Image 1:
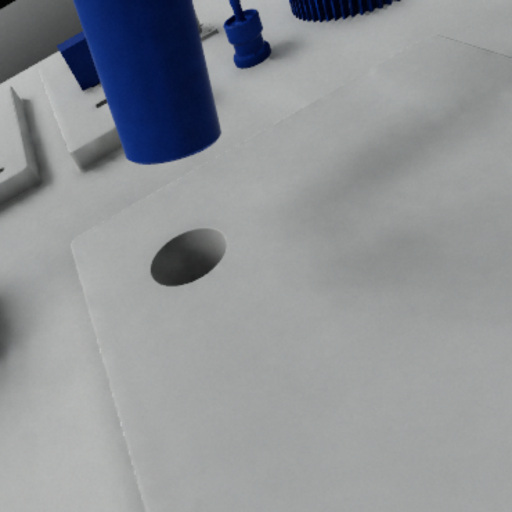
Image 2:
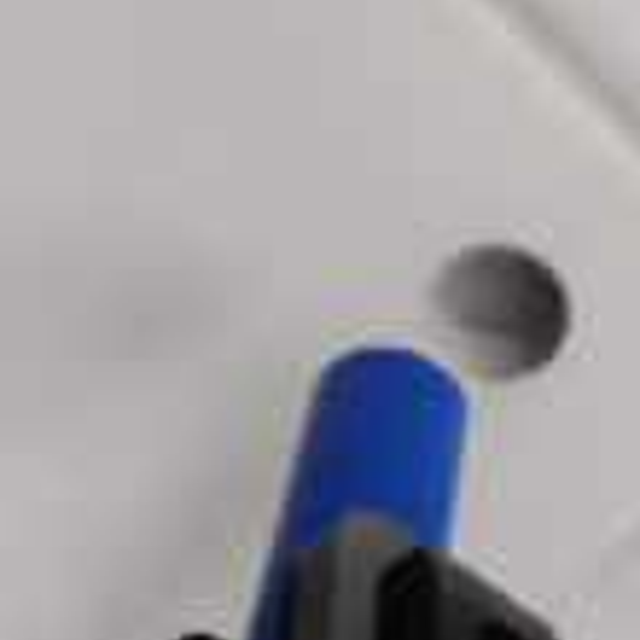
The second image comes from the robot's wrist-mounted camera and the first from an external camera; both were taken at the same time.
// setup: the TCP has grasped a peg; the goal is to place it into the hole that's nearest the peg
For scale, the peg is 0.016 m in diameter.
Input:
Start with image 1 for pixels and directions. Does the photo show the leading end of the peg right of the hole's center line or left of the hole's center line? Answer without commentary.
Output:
Right
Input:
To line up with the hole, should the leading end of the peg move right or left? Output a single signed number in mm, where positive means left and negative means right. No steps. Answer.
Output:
+7.1
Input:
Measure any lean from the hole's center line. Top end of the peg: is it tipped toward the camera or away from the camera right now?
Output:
away
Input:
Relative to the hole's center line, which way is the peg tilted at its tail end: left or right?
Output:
Right
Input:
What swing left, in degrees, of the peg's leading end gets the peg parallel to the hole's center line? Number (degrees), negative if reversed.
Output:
-11
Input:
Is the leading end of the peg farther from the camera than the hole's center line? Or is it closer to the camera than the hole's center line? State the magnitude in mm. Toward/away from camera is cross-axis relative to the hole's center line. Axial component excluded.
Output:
Closer, 6.6 mm
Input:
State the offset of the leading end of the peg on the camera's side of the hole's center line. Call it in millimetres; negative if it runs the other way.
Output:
+6.6
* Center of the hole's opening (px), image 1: (187, 255)
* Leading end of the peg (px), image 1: (174, 146)
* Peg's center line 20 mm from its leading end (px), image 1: (135, 5)
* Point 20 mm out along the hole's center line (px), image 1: (142, 174)
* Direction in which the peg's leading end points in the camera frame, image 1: [0.21, 0.78, 0.59]
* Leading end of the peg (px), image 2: (389, 407)
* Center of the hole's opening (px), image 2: (493, 315)
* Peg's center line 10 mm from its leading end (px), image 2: (375, 473)
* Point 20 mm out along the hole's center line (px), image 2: (488, 390)
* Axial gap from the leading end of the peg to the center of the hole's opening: 24.8 mm
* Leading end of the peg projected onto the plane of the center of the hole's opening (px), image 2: (407, 312)
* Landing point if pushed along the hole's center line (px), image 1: (228, 256)
